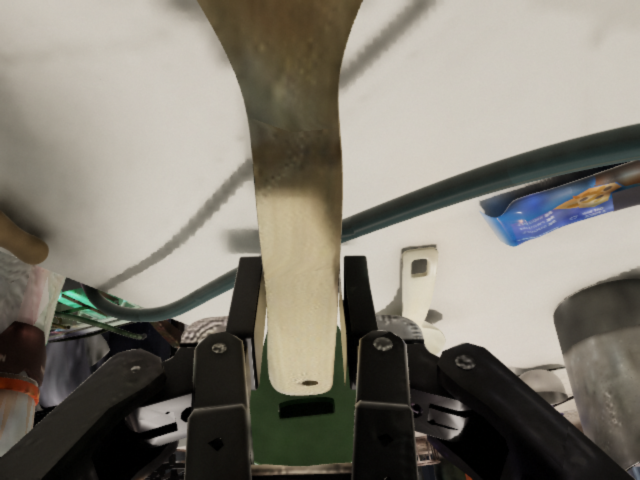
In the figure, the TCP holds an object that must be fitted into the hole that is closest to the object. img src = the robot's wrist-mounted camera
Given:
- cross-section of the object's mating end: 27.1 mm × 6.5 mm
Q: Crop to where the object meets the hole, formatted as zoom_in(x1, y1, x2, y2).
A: zoom_in(190, 280, 360, 450)
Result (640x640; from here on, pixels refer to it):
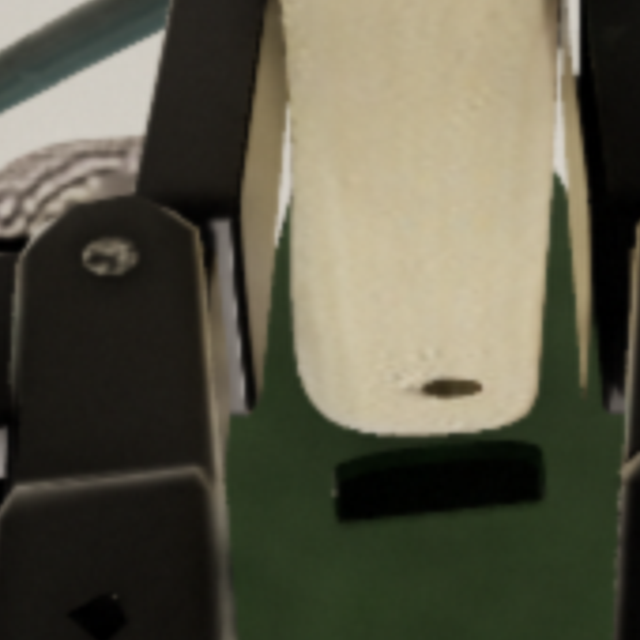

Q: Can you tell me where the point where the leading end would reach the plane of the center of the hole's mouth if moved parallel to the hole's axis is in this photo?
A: (424, 459)

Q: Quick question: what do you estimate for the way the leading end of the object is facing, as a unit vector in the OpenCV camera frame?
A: [-0.01, 0.56, 0.83]

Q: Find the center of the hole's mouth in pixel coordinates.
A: (439, 477)

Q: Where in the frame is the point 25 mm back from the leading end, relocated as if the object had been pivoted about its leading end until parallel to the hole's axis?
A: (425, 369)

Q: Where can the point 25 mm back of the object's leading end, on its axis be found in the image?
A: (421, 343)

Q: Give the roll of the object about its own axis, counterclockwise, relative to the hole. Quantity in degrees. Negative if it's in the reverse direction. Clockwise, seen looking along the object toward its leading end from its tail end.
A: -5

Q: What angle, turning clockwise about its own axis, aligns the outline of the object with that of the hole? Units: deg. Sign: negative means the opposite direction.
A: -5

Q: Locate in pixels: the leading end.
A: (425, 413)

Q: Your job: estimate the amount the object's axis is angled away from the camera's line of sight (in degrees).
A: 18

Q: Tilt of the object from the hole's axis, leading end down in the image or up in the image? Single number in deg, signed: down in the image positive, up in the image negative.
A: 7

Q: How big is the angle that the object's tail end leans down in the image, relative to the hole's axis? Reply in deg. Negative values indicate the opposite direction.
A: -7

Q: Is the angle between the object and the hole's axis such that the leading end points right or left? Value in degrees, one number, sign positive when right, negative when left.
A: 1

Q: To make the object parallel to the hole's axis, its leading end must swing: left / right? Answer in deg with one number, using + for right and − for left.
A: -1

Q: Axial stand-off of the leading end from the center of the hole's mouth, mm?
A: Unclear from nearly end-on: roughly 15 to 45 mm. A look from the side would help.

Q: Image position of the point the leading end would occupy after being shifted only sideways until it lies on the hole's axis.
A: (441, 433)

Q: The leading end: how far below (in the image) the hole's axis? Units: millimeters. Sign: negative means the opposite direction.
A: -2.4

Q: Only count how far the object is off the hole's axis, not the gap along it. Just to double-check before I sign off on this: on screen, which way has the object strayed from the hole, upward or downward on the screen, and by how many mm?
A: Upward, 2.4 mm
